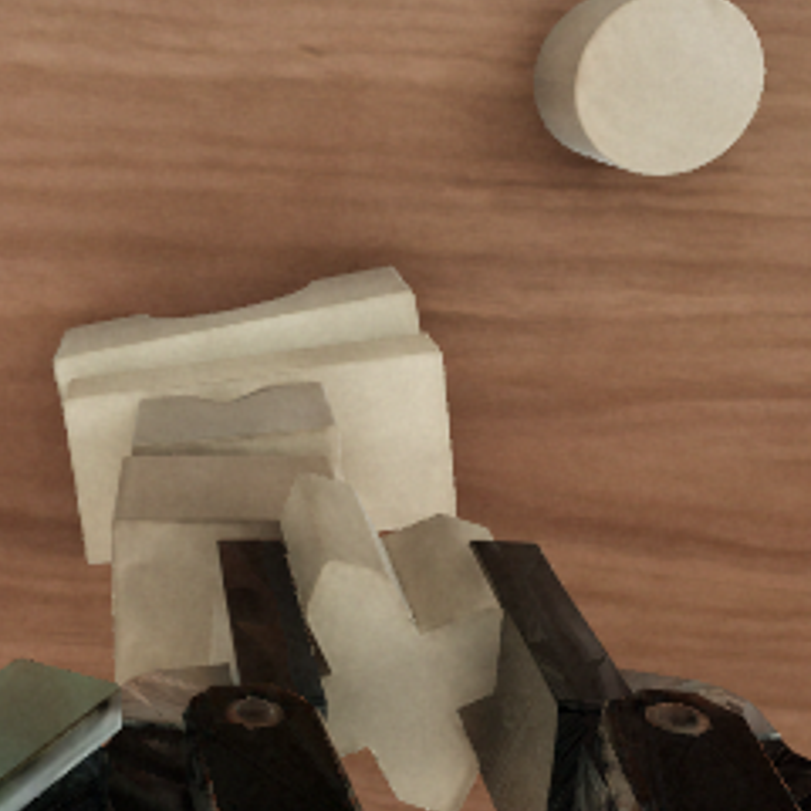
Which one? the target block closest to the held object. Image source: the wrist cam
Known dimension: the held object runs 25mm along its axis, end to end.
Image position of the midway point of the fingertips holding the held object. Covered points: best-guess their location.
[368, 621]
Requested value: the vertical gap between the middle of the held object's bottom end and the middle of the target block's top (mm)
7
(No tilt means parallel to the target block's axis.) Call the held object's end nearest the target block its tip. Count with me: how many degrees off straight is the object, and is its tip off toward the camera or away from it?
5 degrees, toward the camera.
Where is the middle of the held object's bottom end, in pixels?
[357, 587]
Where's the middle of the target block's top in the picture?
[229, 629]
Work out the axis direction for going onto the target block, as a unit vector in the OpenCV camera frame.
[0.10, -0.26, 0.96]
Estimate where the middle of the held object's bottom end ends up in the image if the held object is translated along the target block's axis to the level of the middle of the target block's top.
[351, 567]
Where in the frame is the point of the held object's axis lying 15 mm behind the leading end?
[378, 646]
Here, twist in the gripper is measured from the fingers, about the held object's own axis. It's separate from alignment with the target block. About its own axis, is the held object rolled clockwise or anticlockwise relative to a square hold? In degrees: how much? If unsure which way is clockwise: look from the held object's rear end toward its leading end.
18° clockwise
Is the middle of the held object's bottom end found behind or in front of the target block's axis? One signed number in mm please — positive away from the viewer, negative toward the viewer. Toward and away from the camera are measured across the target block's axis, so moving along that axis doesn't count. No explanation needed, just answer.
-6
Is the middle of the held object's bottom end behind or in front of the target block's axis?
in front
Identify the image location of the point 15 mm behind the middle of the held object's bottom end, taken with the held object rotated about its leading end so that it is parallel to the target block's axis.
[371, 636]
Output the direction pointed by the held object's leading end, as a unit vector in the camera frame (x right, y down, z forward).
[0.05, -0.34, 0.94]
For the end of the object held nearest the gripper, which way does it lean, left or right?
right
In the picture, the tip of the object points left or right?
left
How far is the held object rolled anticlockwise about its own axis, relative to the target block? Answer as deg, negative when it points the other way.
-20
